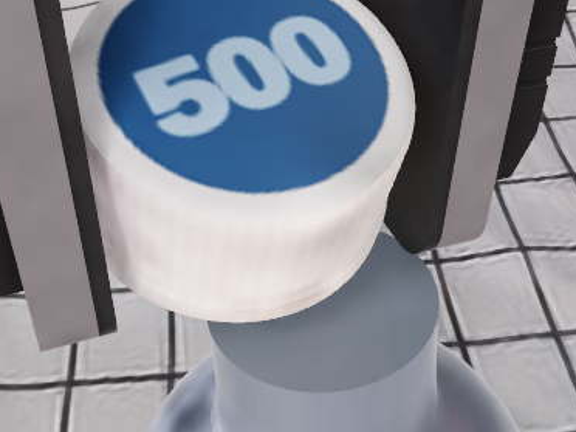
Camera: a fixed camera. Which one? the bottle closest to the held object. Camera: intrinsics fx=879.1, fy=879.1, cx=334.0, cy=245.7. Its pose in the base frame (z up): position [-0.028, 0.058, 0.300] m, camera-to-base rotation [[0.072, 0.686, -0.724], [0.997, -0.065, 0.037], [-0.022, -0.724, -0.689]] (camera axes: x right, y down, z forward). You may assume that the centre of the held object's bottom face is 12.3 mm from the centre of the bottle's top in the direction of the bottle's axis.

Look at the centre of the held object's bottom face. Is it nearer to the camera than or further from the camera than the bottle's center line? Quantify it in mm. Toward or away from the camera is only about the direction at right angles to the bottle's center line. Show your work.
Lower end at (232, 184), bottle at (322, 298)
Gap along the axis ≈ 12.3 mm
Pushed straight on, it lands at (243, 269)
Its miss has a component of 36.4 px further from the camera
Scale that way ≈ 6.55 px/mm
Offset = 36.4 / 6.55 = 5.6 mm
Answer: further, 5.6 mm
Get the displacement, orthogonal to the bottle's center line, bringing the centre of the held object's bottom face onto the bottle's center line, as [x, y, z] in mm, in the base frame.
[5.3, 8.5, 0.0]
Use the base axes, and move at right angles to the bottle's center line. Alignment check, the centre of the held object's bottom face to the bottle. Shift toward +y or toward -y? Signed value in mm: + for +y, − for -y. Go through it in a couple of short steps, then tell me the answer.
Move to the right ≈ 8.3 mm, along [-0.04, 1.00, 0.00]
Move further from the camera ≈ -5.6 mm, along [-1.00, -0.04, 0.00]
y: 8.3 × 1.0 + -5.6 × -0.04 = 8.5 mm
Answer: +8.5
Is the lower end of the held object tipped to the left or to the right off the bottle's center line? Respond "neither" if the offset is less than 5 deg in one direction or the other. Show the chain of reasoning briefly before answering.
Lower end at (232, 184)
10 mm back along its center line: (240, 123)
If it were straight, that would be at (221, 102)
The difference has a component of 18.0 px to the right
At about 10.78 px/mm, that's 18.0 / 10.78 = 1.7 mm
Its rear end leans asin(1.7 / 10) = 10° that way, so its lower end points to the left
Answer: left
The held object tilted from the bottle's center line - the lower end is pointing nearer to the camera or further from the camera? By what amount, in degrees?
further, 17 deg
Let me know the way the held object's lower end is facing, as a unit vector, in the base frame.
[-0.28, -0.18, -0.94]
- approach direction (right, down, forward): [0.02, 0.72, 0.69]
